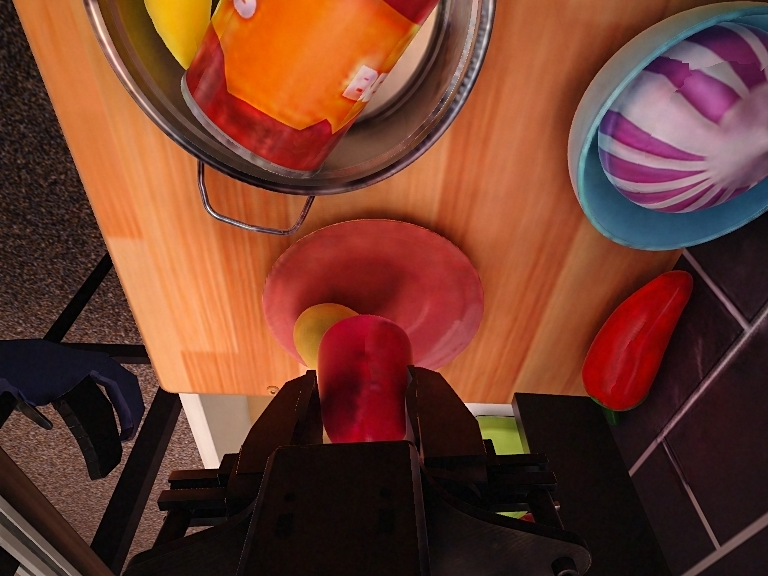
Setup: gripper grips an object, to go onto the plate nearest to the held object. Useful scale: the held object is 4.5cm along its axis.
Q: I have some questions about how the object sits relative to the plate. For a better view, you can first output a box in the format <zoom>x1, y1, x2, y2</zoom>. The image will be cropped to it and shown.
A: <zoom>260, 150, 600, 490</zoom>
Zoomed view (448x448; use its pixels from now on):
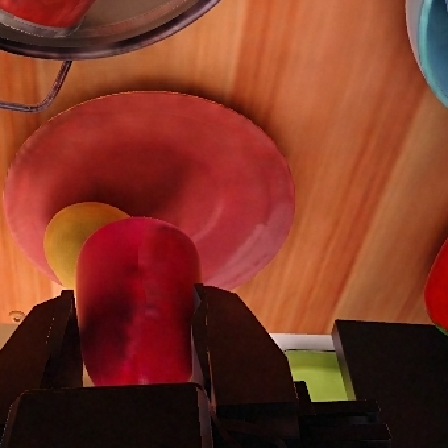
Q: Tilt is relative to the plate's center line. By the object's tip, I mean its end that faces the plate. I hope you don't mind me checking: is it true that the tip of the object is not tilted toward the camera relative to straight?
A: Yes
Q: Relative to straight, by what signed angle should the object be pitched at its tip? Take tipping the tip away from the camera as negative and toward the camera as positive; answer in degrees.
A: +2°
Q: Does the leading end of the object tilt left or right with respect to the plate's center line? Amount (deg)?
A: left, 1 degree
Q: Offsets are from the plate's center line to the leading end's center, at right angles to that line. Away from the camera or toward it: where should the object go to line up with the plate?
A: Away from it
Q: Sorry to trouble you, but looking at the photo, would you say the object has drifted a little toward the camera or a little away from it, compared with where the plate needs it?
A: toward
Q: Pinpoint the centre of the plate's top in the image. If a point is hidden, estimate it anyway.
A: (149,211)
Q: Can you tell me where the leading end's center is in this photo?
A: (142,265)
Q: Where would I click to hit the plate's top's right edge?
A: (275,213)
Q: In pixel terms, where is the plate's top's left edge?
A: (22,209)
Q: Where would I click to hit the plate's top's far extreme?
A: (148,292)
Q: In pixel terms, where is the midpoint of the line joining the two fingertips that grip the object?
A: (138,318)
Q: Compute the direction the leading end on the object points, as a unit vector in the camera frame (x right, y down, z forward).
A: [-0.03, -0.63, 0.77]
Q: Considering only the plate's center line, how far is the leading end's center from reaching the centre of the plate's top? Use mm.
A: 28 mm
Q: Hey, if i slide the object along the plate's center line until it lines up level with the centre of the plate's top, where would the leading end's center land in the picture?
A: (143,201)
